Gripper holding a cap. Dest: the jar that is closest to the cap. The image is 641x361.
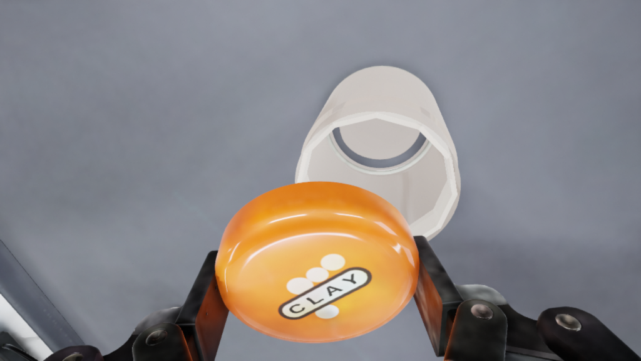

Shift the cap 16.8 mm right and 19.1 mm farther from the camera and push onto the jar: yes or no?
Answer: No. That move goes the wrong way. Tilt the cap's tail end 13° left and 5° closer to the camera, pivoting on its leading end. Move the cap 16.8 mm right and 19.1 mm closer to the camera. Then guide it straight on.
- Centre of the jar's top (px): [373, 190]
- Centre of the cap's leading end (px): [317, 257]
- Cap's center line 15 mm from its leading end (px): [319, 290]
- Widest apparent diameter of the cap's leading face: 193 px
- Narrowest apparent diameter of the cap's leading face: 133 px
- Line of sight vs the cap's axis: 48°
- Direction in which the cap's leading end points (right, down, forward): [-0.04, -0.57, 0.82]
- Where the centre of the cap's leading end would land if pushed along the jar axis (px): [327, 220]
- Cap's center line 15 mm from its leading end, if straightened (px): [309, 286]
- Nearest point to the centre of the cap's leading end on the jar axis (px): [370, 226]
